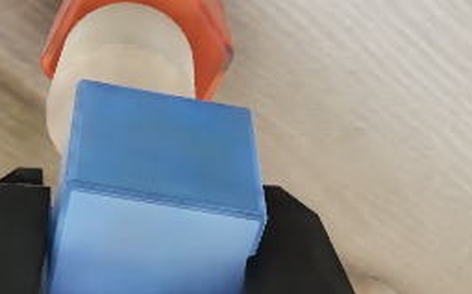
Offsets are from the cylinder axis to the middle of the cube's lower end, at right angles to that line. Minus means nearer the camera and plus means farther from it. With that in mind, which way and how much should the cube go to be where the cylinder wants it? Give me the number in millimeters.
+0.9 mm
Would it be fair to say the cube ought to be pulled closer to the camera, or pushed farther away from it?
pushed
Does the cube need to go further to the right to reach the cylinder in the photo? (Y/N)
N
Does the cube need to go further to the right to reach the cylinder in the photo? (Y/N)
N
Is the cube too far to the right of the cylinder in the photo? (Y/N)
Y
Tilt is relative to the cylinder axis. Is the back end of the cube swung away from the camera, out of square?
Yes
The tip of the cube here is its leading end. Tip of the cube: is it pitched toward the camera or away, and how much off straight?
Toward, 12.4°
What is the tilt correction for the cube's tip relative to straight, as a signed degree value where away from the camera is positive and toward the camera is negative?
+12.4°
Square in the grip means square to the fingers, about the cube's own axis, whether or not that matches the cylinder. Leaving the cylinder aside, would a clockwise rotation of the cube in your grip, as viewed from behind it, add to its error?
Yes
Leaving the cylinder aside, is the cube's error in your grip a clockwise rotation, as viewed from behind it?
Yes
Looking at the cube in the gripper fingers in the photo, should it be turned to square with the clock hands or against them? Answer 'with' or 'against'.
against
